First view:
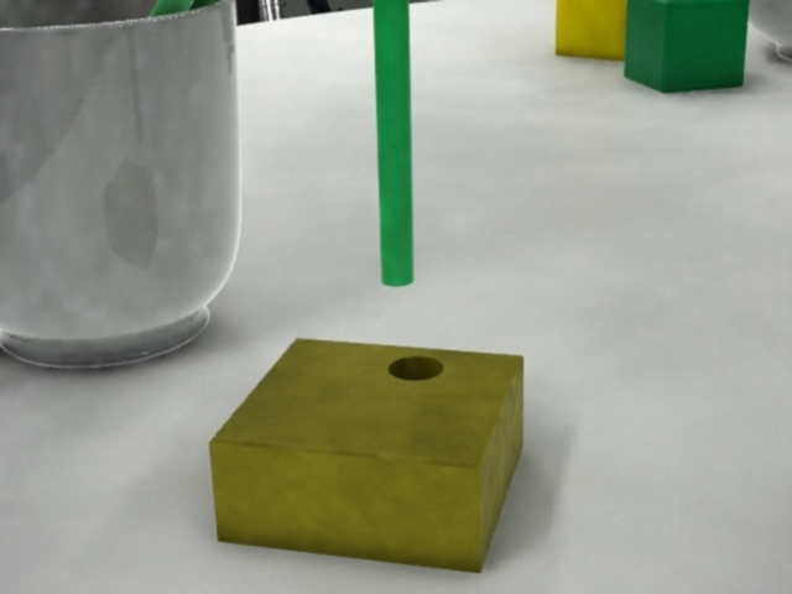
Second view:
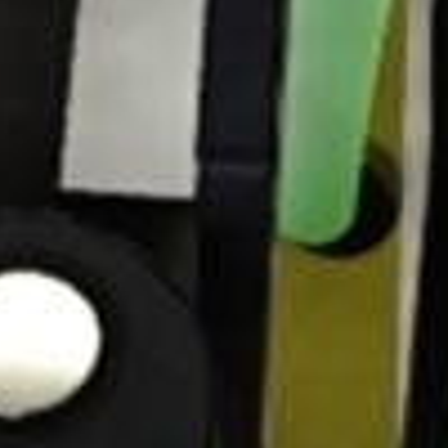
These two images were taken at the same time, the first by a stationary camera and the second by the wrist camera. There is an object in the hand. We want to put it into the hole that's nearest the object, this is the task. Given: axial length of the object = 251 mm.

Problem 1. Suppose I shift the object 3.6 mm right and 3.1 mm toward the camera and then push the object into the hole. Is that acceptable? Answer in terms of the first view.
Yes. It's already straight, so go ahead.
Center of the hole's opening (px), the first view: [415, 368]
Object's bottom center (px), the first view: [397, 280]
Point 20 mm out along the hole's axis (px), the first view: [414, 286]
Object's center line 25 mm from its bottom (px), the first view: [394, 172]
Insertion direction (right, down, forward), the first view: [0.03, 0.93, 0.36]
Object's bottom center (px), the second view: [311, 202]
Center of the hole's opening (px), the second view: [336, 192]
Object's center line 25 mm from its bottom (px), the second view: [317, 158]
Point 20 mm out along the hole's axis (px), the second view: [340, 159]
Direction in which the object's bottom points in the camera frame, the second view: [0.06, 0.37, 0.93]
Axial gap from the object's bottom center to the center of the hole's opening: 20.4 mm
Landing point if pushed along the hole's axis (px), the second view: [309, 232]
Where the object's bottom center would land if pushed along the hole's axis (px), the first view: [399, 363]
